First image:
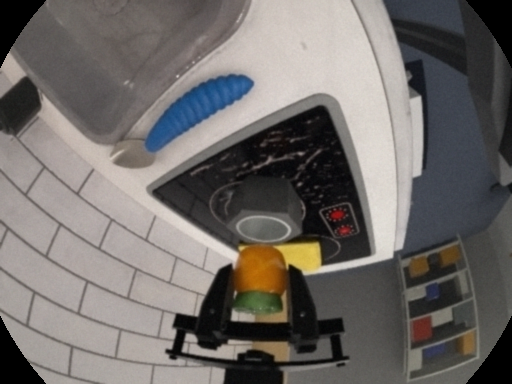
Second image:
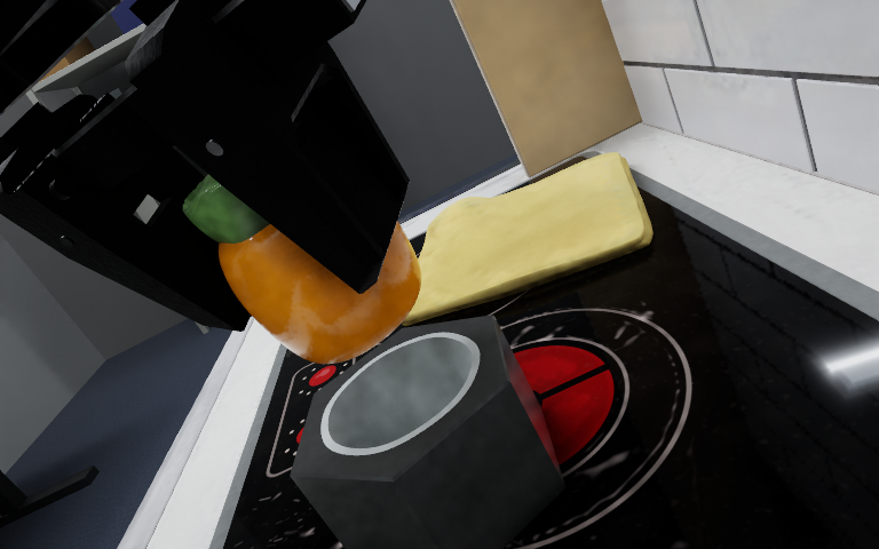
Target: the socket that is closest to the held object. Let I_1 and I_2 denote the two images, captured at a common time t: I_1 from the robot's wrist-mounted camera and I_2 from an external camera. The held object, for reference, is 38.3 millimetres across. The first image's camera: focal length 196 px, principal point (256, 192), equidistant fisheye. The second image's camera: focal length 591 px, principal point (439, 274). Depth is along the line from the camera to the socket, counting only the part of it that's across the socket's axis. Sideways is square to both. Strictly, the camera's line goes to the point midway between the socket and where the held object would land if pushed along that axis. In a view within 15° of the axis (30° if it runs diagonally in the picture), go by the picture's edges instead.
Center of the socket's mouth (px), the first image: (263, 230)
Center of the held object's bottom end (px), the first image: (261, 252)
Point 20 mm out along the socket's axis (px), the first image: (261, 253)
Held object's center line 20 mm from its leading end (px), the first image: (260, 276)
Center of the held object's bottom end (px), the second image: (367, 322)
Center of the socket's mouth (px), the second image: (398, 388)
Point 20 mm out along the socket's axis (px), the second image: (357, 322)
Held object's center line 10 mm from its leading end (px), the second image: (343, 290)
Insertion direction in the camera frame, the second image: [0.44, 0.82, 0.36]
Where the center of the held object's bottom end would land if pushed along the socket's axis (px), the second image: (402, 380)
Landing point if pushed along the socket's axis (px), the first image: (263, 232)
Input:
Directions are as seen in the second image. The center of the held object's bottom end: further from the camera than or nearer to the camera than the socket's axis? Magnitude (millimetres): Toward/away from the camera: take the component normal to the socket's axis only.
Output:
Further, 2.2 mm
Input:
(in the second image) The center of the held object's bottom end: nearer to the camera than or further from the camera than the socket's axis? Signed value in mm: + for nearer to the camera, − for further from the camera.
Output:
-2.2
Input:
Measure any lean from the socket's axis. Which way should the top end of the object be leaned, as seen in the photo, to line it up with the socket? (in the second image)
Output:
Right
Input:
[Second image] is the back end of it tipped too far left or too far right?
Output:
left
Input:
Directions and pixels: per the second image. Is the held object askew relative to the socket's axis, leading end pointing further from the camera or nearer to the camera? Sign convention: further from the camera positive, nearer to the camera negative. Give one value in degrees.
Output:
2
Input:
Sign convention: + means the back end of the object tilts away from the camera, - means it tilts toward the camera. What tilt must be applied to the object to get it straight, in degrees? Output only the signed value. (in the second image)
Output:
+2
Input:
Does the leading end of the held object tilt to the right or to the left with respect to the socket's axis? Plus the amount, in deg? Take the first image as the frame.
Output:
Left, 2 degrees
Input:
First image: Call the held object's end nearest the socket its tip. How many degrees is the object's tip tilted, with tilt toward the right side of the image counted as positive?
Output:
-2°
